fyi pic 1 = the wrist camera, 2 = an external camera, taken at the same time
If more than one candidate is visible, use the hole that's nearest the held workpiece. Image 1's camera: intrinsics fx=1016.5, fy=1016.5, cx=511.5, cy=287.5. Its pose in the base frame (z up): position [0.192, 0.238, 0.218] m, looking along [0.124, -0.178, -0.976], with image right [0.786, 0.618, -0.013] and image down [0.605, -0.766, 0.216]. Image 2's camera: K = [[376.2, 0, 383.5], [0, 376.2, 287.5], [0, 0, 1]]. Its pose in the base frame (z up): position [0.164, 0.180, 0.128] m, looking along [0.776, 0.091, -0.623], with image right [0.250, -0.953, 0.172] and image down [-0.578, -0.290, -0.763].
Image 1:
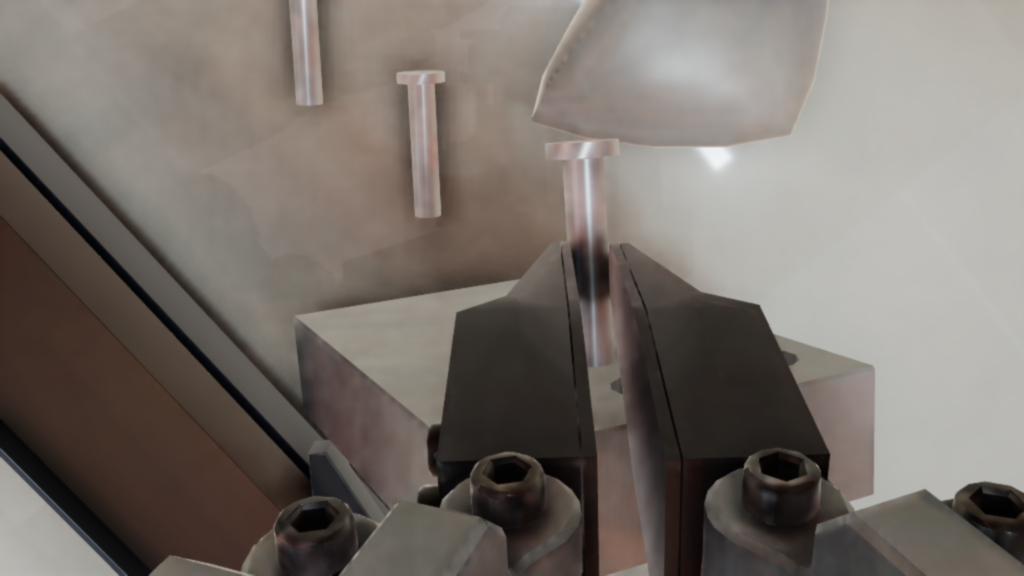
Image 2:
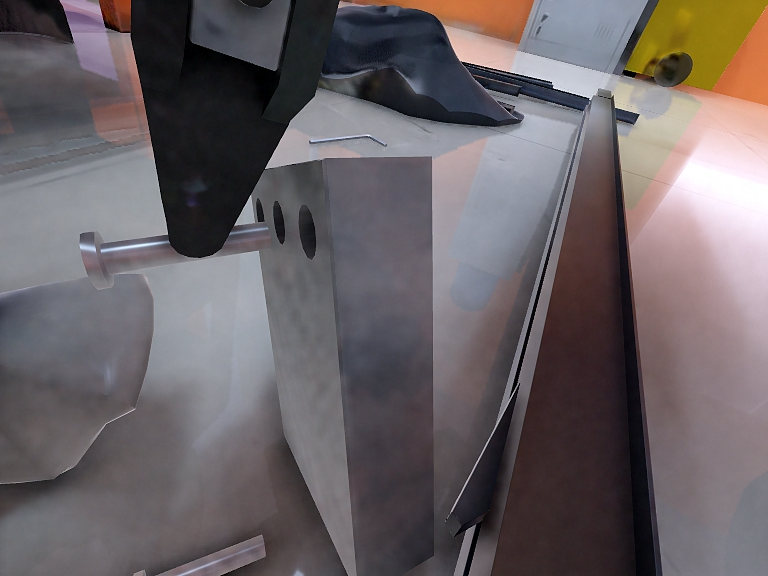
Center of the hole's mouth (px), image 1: (645, 384)
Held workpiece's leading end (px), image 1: (594, 362)
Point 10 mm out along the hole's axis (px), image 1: (642, 315)
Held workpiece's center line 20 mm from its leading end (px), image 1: (586, 216)
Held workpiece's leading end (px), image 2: (267, 235)
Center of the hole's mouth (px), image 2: (278, 222)
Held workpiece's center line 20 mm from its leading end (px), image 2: (156, 251)
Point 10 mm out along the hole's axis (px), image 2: (231, 227)
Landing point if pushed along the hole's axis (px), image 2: (287, 232)
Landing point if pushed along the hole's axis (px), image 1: (596, 391)
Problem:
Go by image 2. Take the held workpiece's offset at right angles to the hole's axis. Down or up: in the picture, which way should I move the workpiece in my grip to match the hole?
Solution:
up
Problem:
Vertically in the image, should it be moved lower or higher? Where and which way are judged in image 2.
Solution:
Higher
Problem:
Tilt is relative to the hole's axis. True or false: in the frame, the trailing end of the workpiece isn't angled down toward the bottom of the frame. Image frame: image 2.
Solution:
False
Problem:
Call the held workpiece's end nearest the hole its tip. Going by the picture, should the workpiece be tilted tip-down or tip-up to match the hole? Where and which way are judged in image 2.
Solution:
tip-down
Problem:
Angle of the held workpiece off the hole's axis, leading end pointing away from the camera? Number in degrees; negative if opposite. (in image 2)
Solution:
-1
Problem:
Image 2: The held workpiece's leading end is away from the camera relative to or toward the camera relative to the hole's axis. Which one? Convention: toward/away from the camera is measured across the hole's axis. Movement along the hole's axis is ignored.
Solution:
Toward
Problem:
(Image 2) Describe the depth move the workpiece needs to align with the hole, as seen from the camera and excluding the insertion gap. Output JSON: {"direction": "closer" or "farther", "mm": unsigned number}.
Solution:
{"direction": "farther", "mm": 6.8}
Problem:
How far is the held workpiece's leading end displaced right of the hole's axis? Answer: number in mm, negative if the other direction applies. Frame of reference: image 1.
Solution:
-6.8
